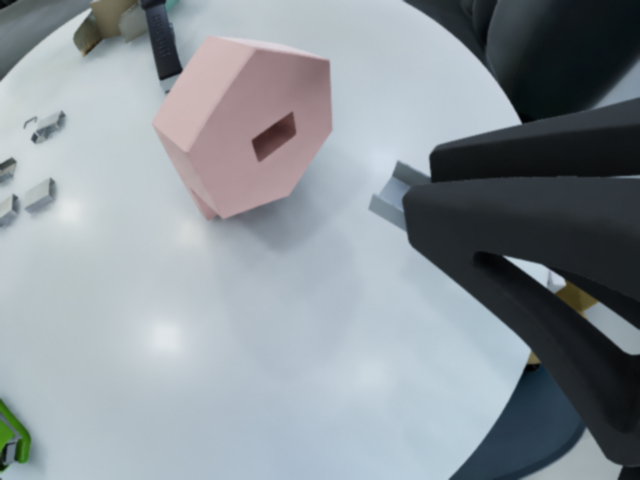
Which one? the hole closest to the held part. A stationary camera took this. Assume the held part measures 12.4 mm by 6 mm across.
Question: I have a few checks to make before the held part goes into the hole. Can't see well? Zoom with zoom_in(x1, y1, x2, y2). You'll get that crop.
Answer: zoom_in(190, 60, 410, 280)
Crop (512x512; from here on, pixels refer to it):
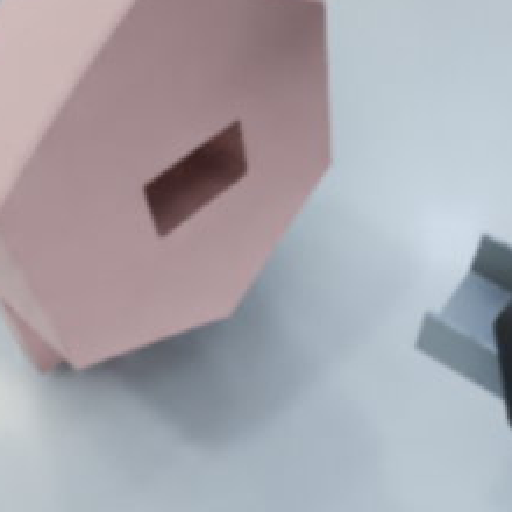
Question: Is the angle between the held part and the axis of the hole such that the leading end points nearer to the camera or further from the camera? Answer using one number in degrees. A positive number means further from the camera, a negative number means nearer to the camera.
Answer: -9
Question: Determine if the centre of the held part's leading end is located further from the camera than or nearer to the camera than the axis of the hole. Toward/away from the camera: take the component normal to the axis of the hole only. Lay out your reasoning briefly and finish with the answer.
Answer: Leading end at (450, 289), hole at (199, 179)
Gap along the axis ≈ 35.7 mm
Pushed straight in, it lands at (195, 140)
Its miss has a component of 22.4 px nearer to the camera
Scale that way ≈ 5.3 px/mm
Offset = 22.4 / 5.3 = 4.2 mm
Answer: nearer
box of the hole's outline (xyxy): [142, 118, 248, 240]
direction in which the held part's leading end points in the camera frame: [-0.83, -0.51, 0.23]
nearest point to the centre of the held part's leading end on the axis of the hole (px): (439, 329)
